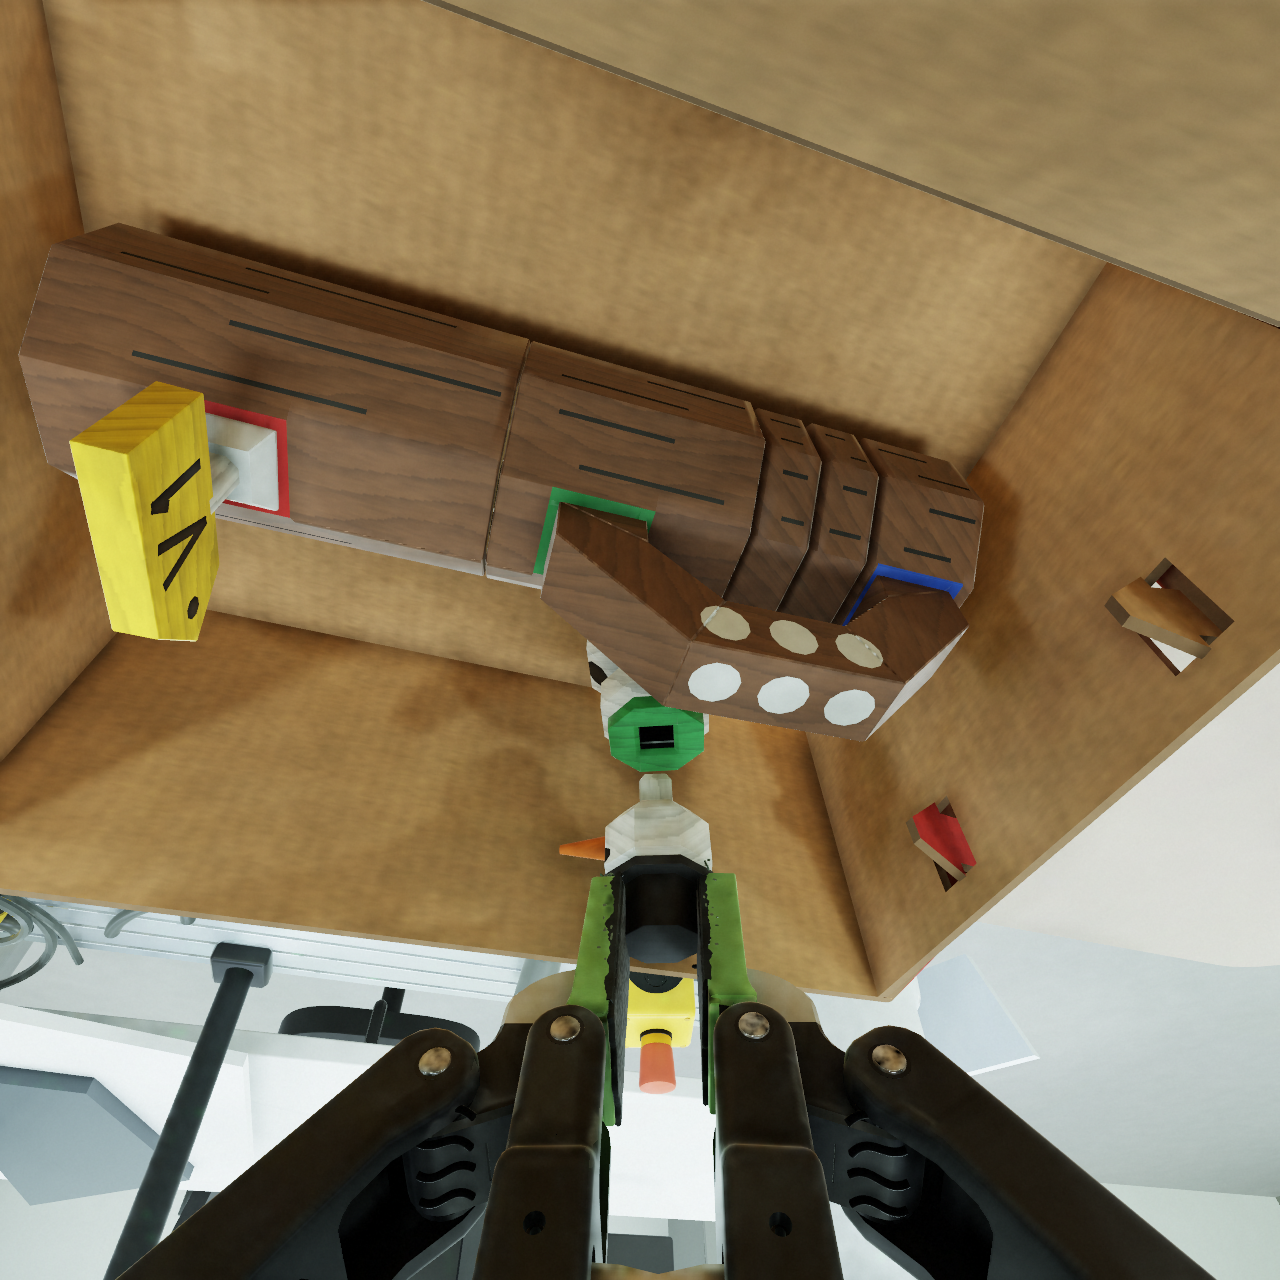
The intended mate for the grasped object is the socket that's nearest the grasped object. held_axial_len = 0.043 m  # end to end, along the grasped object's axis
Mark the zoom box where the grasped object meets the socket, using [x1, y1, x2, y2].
[540, 680, 740, 880]
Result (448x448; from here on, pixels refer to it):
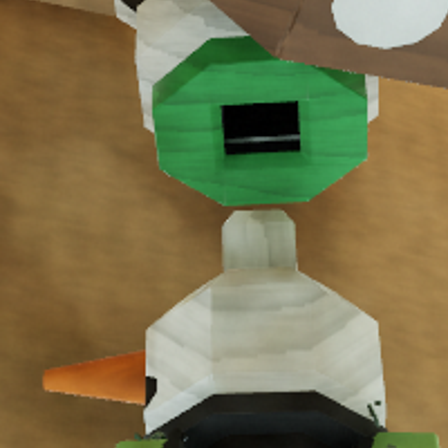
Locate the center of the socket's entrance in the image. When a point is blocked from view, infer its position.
[261, 136]
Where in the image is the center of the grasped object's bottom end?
[258, 223]
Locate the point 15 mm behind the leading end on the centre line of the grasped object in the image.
[262, 336]
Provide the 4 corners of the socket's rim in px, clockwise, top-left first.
[214, 108], [304, 103], [306, 163], [220, 167]
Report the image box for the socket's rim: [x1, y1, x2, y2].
[214, 103, 306, 167]
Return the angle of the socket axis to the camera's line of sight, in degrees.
48
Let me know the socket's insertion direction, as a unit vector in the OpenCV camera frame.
[-0.02, -0.64, 0.77]
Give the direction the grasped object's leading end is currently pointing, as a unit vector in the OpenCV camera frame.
[-0.01, -0.65, 0.76]
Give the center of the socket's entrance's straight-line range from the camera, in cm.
18.6 cm
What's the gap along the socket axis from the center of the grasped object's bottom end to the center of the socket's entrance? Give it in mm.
9.8 mm
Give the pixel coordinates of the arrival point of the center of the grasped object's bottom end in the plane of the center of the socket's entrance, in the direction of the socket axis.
[255, 158]
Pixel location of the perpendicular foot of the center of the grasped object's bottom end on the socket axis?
[264, 201]
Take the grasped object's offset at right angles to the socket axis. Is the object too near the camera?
No
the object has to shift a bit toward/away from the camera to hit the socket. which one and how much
toward, 3.8 mm
